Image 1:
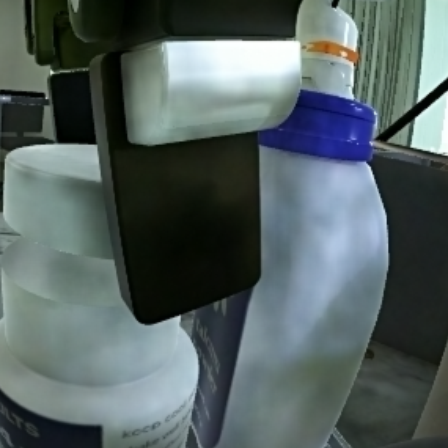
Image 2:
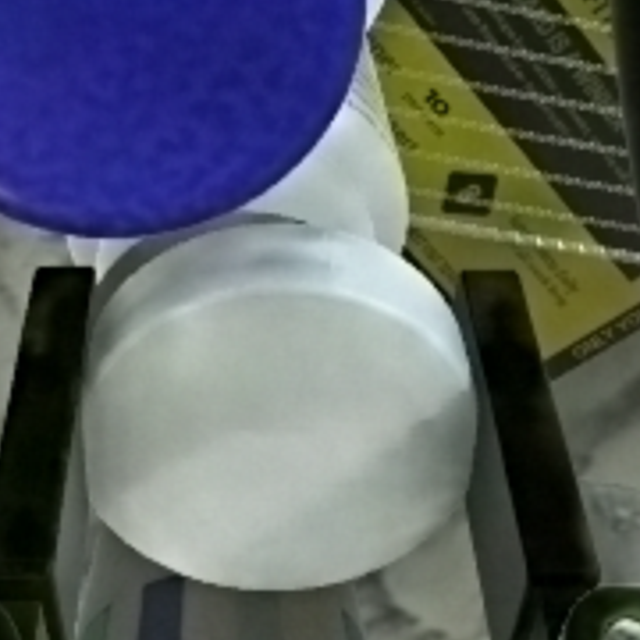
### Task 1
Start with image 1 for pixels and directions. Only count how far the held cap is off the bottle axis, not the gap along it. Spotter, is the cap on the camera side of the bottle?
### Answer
Yes
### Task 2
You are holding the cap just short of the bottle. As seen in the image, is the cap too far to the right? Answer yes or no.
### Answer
Yes
